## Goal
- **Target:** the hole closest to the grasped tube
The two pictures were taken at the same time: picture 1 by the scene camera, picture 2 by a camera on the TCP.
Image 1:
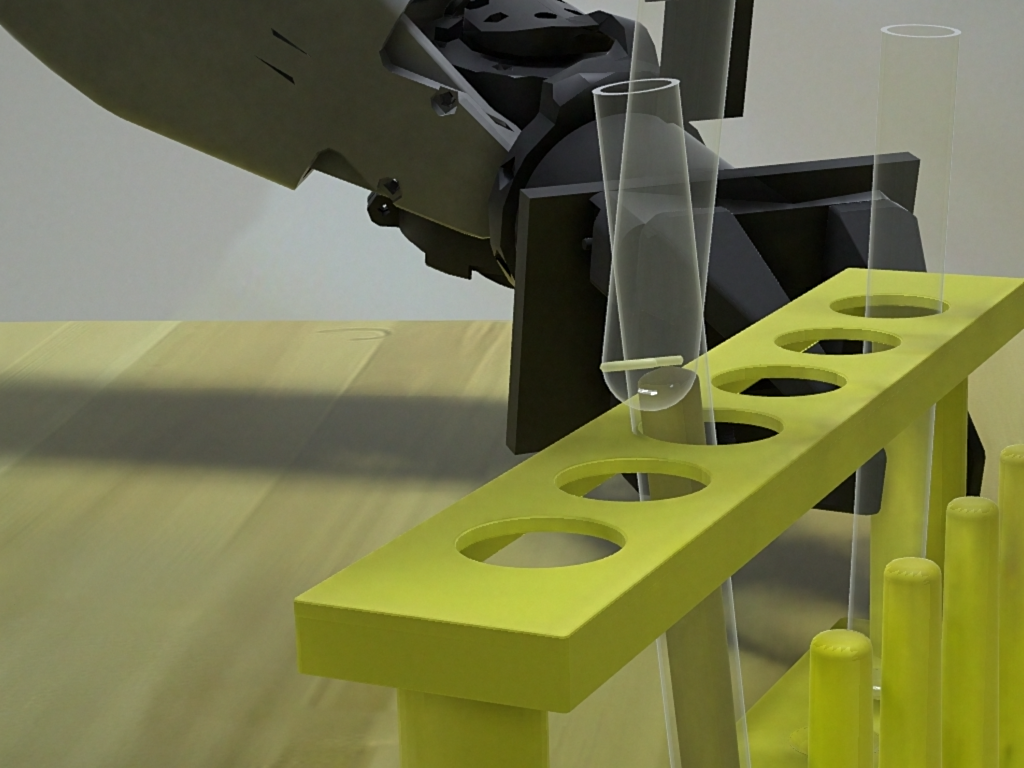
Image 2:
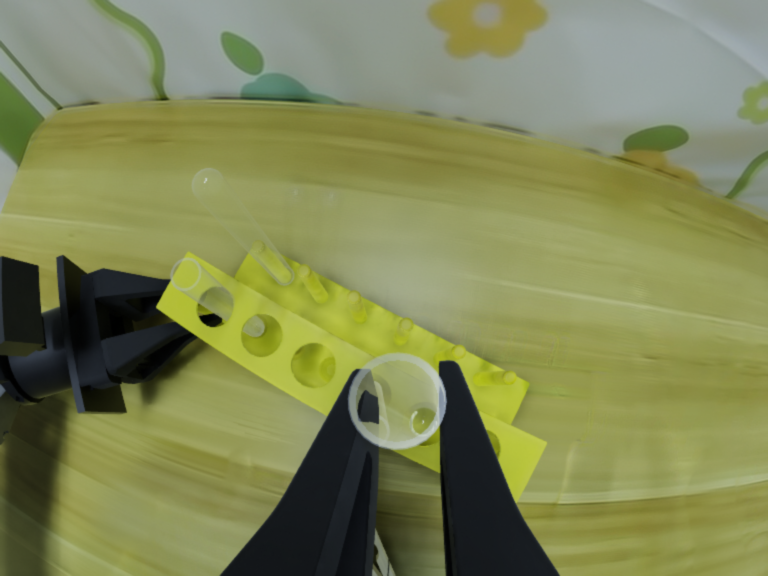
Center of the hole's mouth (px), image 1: [632, 479]
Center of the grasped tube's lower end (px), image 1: [645, 410]
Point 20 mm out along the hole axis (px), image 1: [632, 346]
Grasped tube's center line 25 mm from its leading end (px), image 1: [662, 240]
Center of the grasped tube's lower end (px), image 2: [423, 422]
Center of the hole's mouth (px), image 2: [424, 424]
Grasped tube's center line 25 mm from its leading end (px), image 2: [422, 420]
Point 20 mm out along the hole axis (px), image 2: [430, 428]
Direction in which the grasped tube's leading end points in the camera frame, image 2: [0.13, 0.35, 0.93]
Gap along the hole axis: 10.0 mm
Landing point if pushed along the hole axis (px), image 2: [421, 420]
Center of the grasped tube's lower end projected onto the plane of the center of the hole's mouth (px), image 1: [645, 475]

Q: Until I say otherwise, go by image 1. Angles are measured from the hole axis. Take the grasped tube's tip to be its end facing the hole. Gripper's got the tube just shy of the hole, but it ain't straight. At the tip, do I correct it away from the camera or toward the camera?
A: Away

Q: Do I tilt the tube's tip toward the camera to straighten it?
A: No.

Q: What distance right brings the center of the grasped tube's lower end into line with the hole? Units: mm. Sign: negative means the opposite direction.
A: -1.9

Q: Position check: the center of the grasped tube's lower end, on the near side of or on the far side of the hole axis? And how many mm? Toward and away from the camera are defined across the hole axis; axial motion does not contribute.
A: 1.8 mm to the far side

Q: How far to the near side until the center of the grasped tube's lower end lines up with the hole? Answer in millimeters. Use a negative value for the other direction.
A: 1.8

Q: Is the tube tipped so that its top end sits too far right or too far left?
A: right

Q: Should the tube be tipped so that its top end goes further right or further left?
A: left
